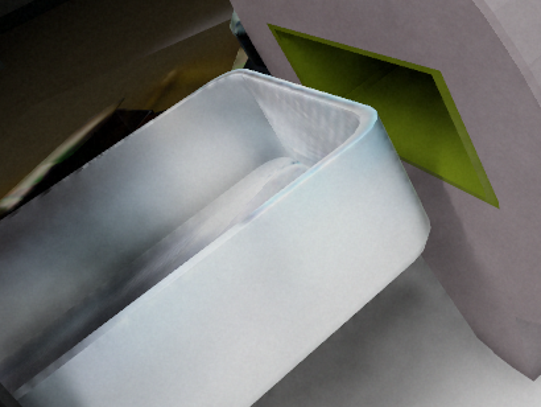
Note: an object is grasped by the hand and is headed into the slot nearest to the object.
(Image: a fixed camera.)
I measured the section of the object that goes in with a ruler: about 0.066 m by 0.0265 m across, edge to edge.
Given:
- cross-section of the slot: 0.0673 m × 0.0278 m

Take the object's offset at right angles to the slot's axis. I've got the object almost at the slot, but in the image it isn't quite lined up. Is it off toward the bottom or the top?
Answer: bottom
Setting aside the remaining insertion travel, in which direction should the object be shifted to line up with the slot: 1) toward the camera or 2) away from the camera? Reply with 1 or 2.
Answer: 2
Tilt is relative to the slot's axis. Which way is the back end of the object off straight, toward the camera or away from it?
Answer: Toward the camera, by 4°.
